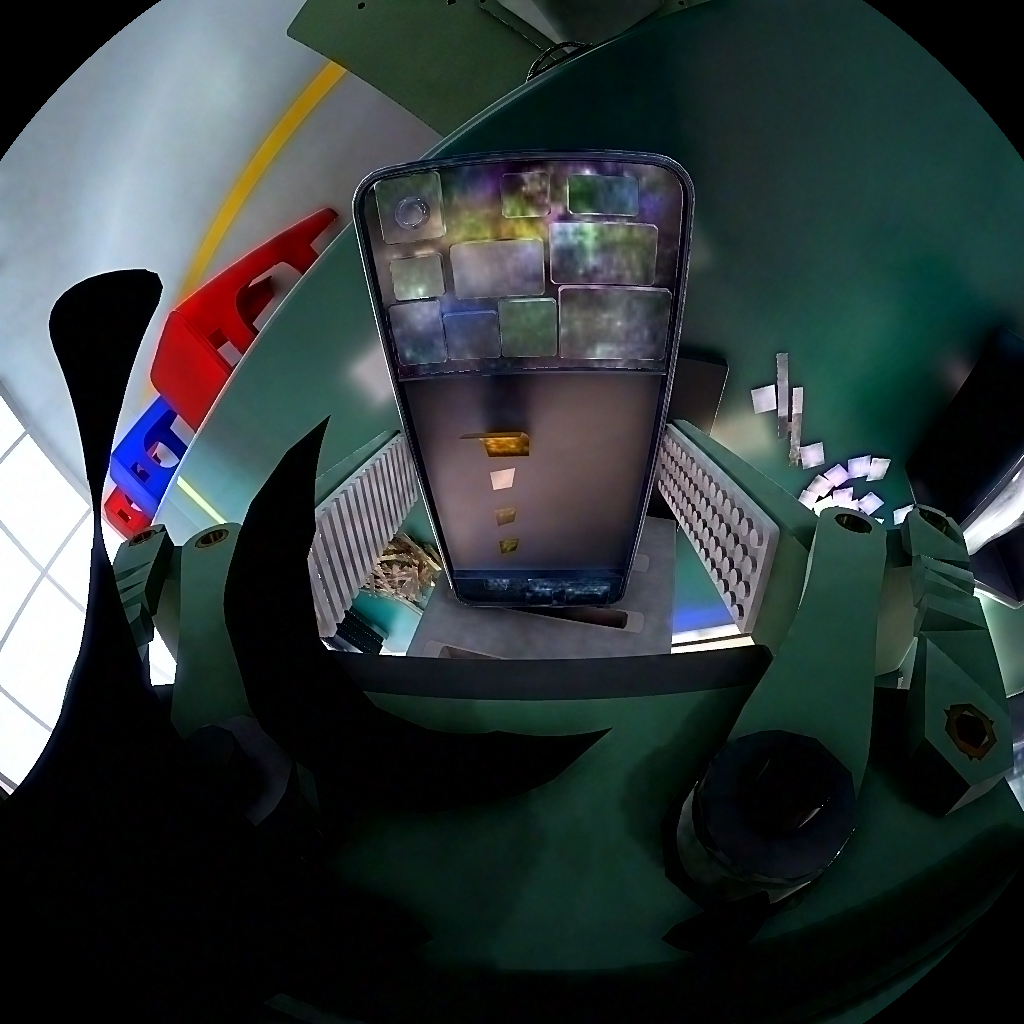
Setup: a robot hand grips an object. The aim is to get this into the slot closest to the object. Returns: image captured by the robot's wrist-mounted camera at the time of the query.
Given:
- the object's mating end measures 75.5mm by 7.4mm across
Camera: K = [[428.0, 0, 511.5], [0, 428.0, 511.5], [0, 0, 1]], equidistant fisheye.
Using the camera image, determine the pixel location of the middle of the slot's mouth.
(543, 606)

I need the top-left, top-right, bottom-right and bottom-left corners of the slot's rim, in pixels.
(466, 583), (628, 612), (626, 629), (460, 598)

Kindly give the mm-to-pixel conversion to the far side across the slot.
1.9

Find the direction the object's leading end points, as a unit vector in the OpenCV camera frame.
[0.07, 0.68, 0.73]

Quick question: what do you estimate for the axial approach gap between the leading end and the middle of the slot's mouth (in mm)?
1.7 mm

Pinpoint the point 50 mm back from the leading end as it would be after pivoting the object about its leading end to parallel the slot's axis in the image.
(537, 530)

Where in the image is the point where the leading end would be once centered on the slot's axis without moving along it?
(543, 604)

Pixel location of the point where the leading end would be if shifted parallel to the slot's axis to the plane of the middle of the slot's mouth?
(539, 604)

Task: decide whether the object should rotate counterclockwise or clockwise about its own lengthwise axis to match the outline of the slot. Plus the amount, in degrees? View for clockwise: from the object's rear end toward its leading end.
clockwise, 12°

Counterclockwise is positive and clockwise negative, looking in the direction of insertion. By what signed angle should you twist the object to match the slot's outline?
-12°

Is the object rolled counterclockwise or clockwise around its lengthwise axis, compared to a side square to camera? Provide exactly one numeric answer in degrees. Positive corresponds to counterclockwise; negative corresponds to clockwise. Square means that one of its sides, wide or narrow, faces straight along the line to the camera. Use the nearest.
-2

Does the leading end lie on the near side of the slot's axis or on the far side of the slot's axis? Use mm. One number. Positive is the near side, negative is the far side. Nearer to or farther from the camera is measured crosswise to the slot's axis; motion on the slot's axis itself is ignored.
-1.5

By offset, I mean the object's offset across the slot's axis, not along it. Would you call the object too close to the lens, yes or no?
No

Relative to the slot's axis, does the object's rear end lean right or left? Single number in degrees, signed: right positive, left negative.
0
